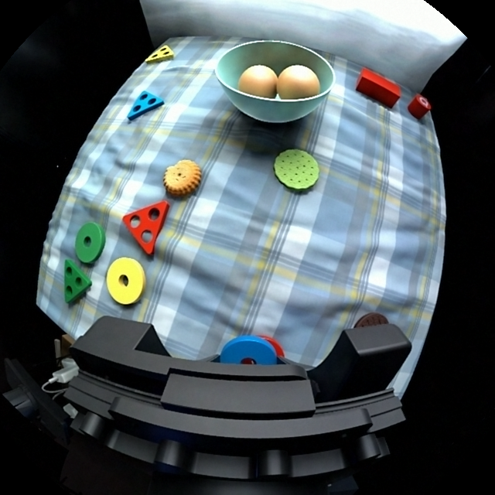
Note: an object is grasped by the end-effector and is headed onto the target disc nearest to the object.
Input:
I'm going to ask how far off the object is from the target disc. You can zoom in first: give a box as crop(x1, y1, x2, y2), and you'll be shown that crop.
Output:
crop(180, 290, 300, 410)
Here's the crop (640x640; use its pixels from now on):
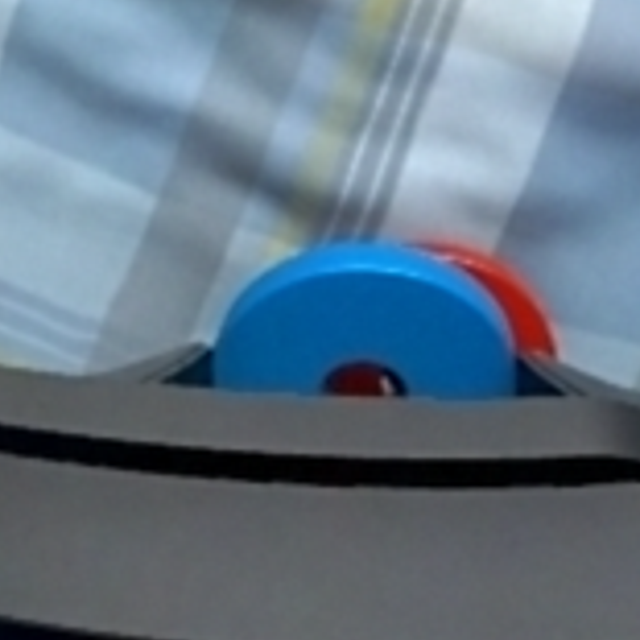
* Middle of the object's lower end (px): (364, 367)
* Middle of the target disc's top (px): (421, 380)
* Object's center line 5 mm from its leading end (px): (363, 385)
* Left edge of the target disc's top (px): (281, 377)
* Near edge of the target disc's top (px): (424, 252)
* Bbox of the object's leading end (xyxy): [215, 241, 513, 477]
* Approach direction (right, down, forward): [0.04, 0.13, 0.99]
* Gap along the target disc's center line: 12.5 mm
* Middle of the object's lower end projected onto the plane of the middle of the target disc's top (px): (366, 338)
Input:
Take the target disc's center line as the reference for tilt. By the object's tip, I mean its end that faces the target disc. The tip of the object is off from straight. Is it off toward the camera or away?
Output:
toward
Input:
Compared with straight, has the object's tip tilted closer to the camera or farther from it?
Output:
Closer to the camera.
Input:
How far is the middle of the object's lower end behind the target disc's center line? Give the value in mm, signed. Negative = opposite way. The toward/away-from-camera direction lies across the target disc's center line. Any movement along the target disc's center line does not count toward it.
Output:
-7.7
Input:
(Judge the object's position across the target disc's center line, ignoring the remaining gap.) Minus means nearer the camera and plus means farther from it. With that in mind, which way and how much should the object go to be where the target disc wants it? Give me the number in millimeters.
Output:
+7.7 mm
